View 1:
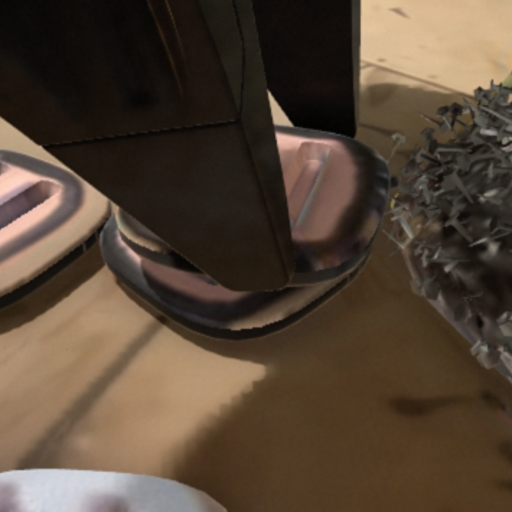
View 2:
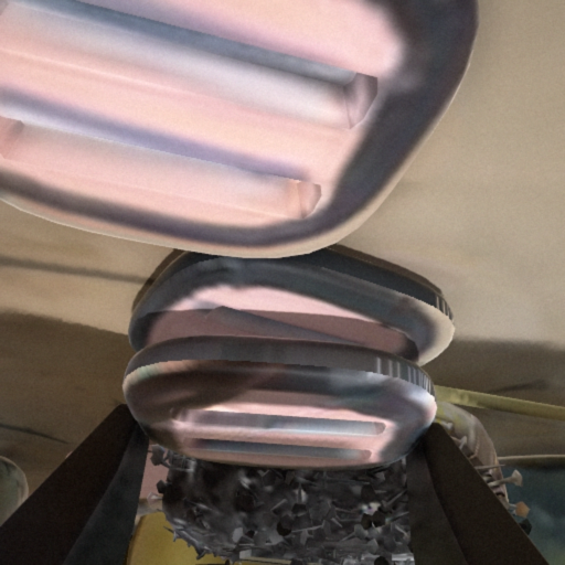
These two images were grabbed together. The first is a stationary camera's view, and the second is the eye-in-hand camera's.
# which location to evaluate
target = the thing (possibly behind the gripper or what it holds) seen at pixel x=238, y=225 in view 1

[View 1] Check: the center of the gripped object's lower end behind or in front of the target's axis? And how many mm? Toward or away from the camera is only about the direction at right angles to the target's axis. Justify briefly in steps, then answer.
View 1: leading end at (260,208), target at (238,225)
View 2: leading end at (280,393), target at (282,353)
Let g be the gap along the axis, d the offset away from view 1's camera, and s the offset to the right in view 1
s ≈ 4.2 mm
In view 1 it looks 3.0 mm out along the axis: 0.81 g + 0.59 d - 0.01 s = 3.0
In view 2 it looks -0.1 mm across the axis (right is positive): 0.94 d + 0.33 s = -0.1
Solving: g = 4.9 mm, d = -1.6 mm
Answer: In front, 1.6 mm
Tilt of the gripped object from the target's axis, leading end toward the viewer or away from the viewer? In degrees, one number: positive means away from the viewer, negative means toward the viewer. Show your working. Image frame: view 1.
If it were straight, the gripped object would be seen about 55° from end-on
It's seen about 55° from end-on
Its rear end leans 55 - 55 = 0°
Answer: 0
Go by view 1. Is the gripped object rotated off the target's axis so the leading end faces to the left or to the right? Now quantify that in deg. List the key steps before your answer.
Leading end at (260,208)
10 mm back along its center line: (258,162)
If it were straight, that would be at (260,162)
The difference has a component of 1.6 px to the left
At about 5.67 px/mm, that's 1.6 / 5.67 = 0.3 mm
Its rear end leans asin(0.3 / 10) = 2° that way, so its leading end points to the right
Answer: Right, 2 degrees
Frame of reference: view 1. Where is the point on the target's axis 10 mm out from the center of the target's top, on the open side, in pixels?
(237,181)
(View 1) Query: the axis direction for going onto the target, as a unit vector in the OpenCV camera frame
[-0.07, 0.81, 0.59]
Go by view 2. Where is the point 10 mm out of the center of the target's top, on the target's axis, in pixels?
(279,417)
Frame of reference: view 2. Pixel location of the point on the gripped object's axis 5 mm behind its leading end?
(277,424)
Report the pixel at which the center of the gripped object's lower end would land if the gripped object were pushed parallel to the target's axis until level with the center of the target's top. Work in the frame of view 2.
(281,364)
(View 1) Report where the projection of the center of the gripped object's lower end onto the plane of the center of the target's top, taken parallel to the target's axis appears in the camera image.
(261,230)
